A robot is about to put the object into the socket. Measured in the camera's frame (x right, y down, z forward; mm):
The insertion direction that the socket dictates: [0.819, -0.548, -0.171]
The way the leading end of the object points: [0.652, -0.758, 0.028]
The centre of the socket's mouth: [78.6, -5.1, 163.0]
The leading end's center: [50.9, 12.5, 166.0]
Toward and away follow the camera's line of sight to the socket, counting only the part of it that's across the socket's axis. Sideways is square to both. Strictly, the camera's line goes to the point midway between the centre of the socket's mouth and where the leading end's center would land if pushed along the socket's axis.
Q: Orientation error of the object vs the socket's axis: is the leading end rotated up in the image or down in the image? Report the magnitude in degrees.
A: up, 17.6 degrees
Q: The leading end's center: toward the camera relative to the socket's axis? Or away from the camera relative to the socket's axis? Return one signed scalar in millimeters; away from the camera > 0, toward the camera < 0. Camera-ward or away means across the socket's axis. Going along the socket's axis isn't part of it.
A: -2.8
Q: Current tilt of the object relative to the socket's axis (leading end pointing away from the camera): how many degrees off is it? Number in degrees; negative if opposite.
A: 7.8
